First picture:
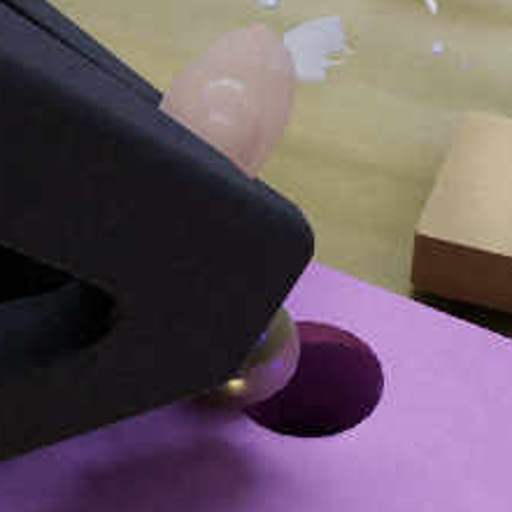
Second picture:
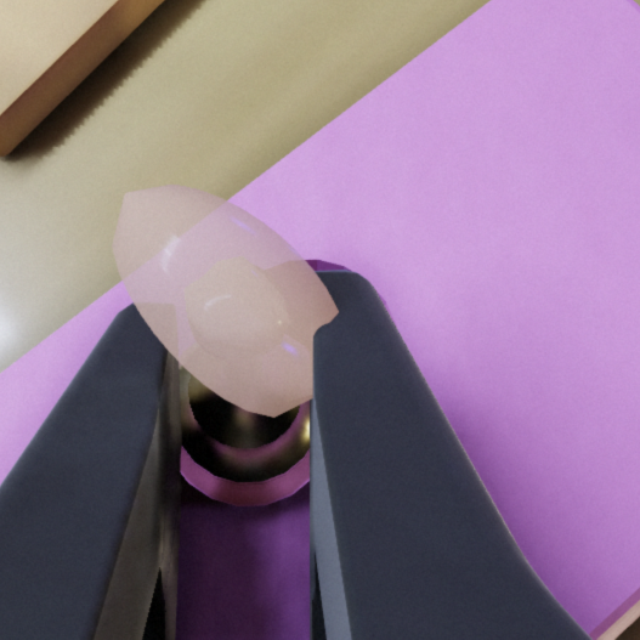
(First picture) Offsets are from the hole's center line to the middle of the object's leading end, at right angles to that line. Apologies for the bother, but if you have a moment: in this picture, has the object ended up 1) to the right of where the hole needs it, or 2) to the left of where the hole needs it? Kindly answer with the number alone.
2
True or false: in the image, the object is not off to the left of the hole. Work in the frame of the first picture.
False
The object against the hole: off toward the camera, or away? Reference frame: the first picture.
away
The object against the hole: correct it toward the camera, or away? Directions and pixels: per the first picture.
toward the camera
